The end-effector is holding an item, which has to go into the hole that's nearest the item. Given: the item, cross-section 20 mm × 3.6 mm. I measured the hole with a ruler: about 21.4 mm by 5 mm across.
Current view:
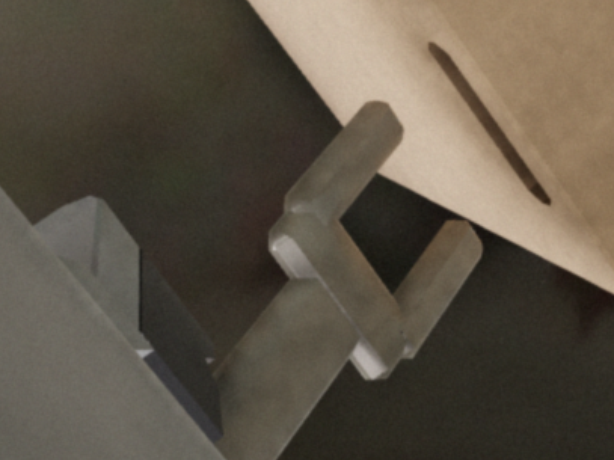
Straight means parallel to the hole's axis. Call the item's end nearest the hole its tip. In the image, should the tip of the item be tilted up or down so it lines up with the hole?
down

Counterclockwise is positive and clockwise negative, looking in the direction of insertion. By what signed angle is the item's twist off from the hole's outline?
-2°

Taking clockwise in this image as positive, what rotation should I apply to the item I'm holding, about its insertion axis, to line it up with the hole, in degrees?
-2°

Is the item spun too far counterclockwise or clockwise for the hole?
Clockwise

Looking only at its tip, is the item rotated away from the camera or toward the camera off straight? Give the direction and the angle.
Away from the camera, 26°

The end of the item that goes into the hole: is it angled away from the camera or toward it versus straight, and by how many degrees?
Away from the camera, 26°

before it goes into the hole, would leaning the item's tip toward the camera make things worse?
no
